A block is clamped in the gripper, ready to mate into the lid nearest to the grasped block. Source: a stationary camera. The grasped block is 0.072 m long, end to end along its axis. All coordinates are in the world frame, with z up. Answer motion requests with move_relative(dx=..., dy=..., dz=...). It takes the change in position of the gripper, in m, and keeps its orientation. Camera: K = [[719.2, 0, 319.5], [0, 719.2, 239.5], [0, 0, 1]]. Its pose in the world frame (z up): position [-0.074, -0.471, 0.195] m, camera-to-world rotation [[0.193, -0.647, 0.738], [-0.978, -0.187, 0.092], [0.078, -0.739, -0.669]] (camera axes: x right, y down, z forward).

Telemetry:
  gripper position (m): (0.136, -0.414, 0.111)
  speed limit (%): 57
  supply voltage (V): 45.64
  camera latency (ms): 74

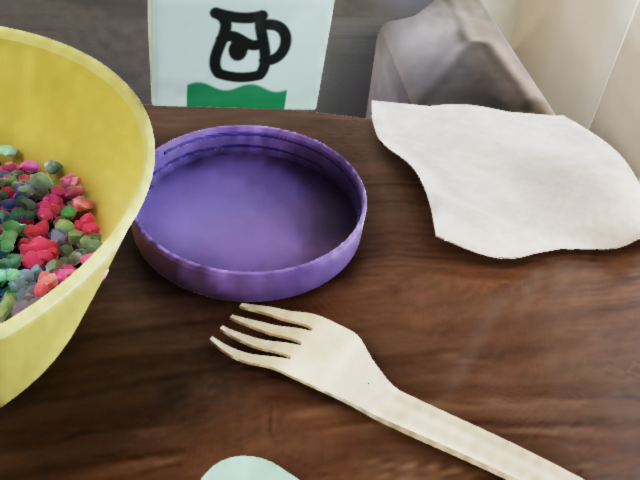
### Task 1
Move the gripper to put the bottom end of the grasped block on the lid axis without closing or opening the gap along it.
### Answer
move_relative(dx=0.009, dy=-0.006, dz=0.000)
